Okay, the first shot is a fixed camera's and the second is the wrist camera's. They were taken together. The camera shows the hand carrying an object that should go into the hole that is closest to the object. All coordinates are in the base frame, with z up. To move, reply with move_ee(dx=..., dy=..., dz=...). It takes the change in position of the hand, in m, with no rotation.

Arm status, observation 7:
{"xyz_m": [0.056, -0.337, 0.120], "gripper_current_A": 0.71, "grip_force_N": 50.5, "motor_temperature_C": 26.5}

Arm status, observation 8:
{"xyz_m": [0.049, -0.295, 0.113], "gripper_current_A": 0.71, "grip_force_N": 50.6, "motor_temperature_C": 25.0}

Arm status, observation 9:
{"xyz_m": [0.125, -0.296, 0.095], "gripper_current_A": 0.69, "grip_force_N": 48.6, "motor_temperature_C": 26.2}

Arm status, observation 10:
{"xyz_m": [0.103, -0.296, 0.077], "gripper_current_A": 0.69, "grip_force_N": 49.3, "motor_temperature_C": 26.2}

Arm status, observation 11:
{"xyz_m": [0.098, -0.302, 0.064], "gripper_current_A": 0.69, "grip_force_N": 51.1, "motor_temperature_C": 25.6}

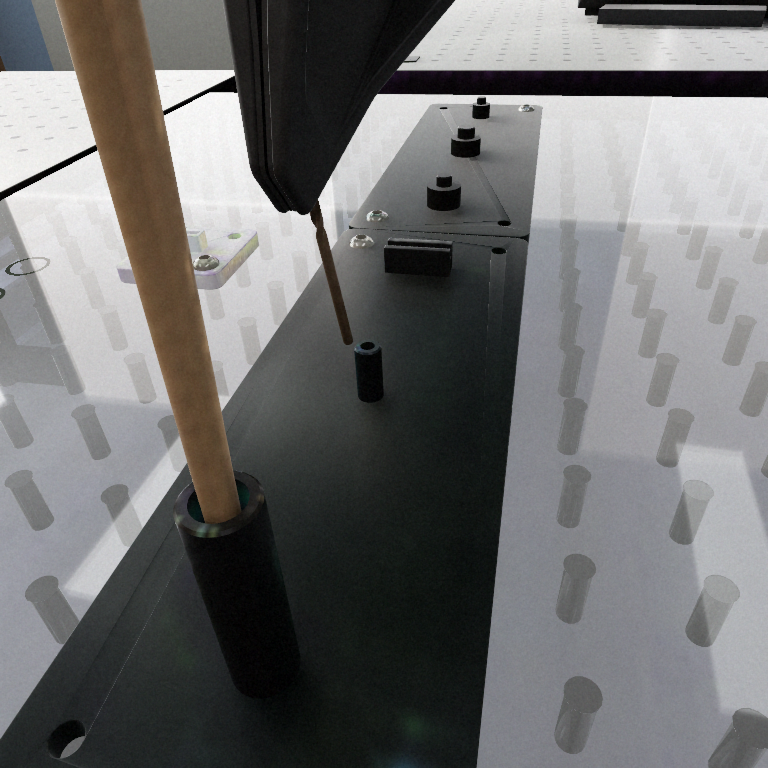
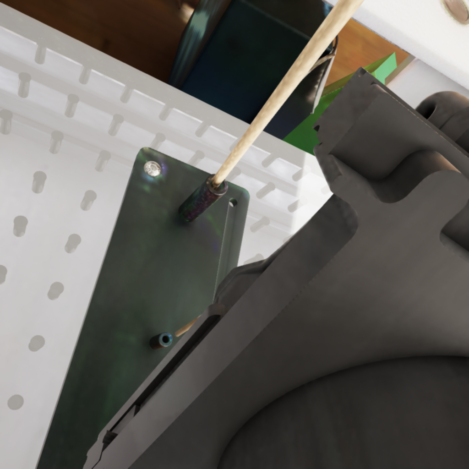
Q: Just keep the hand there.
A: move_ee(dx=0.000, dy=0.000, dz=0.000)
